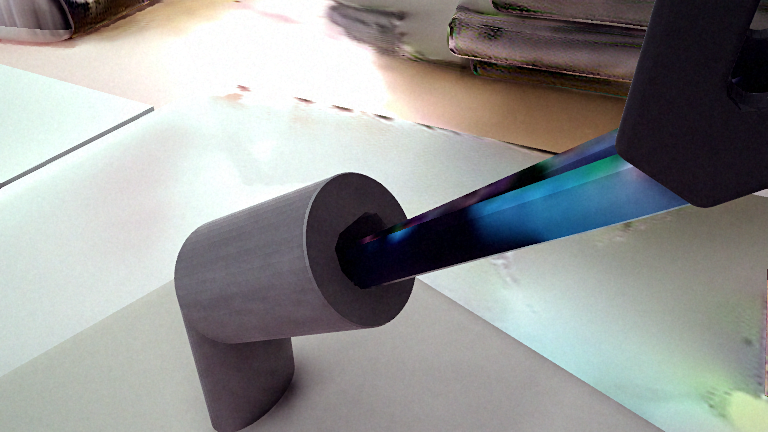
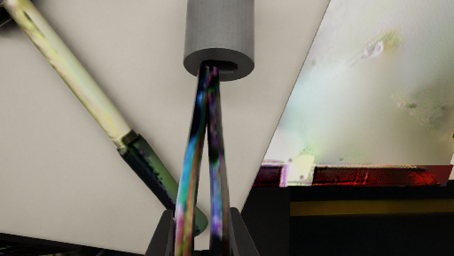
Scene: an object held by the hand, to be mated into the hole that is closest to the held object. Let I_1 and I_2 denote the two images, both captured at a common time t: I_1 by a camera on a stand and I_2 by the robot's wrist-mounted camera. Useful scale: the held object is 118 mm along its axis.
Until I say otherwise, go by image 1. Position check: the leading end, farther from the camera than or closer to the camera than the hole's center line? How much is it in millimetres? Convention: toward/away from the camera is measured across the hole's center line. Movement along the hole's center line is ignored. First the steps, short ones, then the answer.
Image 1: leading end at (363, 265), hole at (366, 248)
Image 2: leading end at (208, 70), hole at (218, 67)
Let g be the gap along the axis, d the offset away from image 1's camera, and s the offset downward in image 1
s ≈ 3.9 mm
In image 1 it looks -1.6 mm out along the axis: 0.72 g + 0.69 d - 0.01 s = -1.6
In image 2 it looks -5.5 mm across the axis (right is positive): 0.88 d - 0.47 s = -5.5
Solving: g = 1.8 mm, d = -4.2 mm
Answer: 4.2 mm closer
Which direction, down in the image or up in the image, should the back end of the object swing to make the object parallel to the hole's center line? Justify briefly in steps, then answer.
Leading end at (363, 265)
50 mm back along its center line: (543, 200)
If it were straight, that would be at (555, 224)
The difference has a component of 25.8 px up in the image
At about 5.52 px/mm, that's 25.8 / 5.52 = 4.7 mm
Its back end leans asin(4.7 / 50) = 5° that way, so its leading end points down in the image
Answer: down
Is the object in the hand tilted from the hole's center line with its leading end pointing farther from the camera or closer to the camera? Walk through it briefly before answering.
Leading end at (363, 265)
50 mm back along its center line: (543, 200)
If it were straight, that would be at (555, 224)
The difference has a component of 5.1 px closer to the camera
At about 2.52 px/mm, that's 5.1 / 2.52 = 2.0 mm
Its back end leans asin(2.0 / 50) = 2° that way, so its leading end points farther from the camera
Answer: farther
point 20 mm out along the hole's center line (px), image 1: (429, 233)
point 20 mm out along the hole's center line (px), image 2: (217, 101)
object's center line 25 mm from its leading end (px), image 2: (207, 113)
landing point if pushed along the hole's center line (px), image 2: (208, 67)
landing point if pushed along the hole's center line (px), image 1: (357, 266)
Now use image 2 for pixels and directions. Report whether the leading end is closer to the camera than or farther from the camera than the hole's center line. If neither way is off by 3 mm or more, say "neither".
neither
